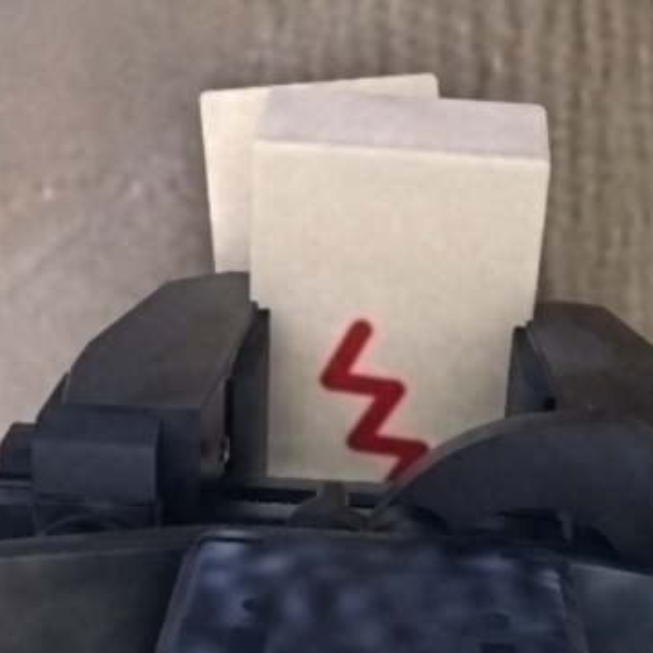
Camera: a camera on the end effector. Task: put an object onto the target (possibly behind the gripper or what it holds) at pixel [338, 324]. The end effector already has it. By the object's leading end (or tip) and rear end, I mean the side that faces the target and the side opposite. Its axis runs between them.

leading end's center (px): (390, 338)
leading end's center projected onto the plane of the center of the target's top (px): (389, 331)
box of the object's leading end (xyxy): [260, 85, 547, 555]
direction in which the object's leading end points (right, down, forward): [0.11, -0.52, 0.85]

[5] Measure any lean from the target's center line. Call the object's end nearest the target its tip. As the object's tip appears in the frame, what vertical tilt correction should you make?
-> Tip tilted down

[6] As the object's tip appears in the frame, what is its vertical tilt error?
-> Tip tilted up
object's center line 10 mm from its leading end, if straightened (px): (391, 343)

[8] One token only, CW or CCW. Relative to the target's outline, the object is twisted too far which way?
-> CW

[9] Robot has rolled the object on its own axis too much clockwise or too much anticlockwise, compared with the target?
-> clockwise

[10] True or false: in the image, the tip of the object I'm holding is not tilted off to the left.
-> True
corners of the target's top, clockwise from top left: (195, 90), (440, 66), (480, 557), (240, 575)

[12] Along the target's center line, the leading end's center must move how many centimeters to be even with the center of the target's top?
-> Hard to tell from nearly end-on: roughly 1.20 to 3.30 cm. A side view would settle it.
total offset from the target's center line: 0.64 cm
